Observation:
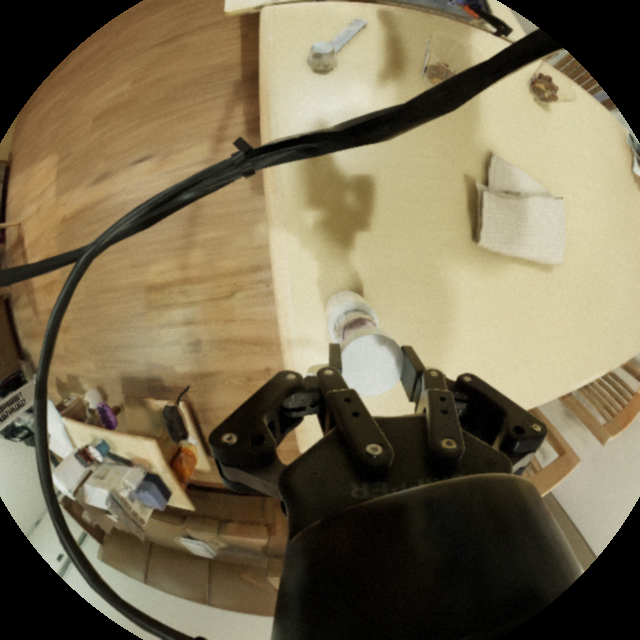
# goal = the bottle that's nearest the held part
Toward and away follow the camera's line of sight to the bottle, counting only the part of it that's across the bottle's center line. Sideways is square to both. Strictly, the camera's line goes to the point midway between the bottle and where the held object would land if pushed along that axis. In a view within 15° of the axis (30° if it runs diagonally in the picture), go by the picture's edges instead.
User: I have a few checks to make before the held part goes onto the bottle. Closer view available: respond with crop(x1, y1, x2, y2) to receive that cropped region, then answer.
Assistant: crop(320, 280, 440, 400)
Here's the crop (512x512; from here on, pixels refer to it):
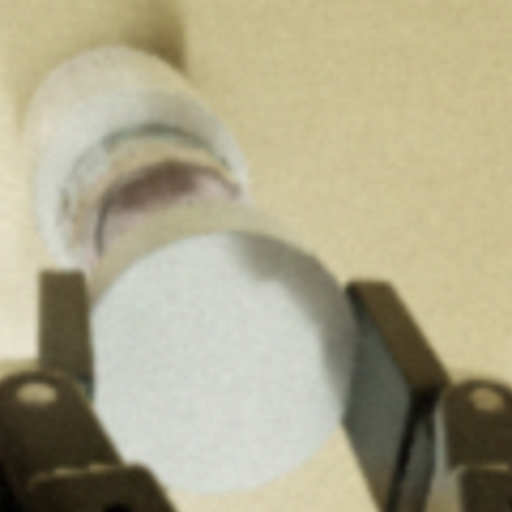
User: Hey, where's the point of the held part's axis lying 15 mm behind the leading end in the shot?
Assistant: (220, 365)
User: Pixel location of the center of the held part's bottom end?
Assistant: (208, 330)
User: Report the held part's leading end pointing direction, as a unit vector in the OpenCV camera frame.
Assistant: [0.06, -0.22, 0.97]
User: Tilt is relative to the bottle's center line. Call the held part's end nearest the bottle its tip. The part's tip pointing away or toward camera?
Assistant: away
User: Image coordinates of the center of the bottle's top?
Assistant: (171, 251)
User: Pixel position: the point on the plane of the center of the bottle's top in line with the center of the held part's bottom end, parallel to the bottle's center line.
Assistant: (171, 252)
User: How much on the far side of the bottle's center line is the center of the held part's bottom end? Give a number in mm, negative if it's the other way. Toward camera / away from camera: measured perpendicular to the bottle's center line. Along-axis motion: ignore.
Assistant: 0
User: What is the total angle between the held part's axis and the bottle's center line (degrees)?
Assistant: 5.4 degrees
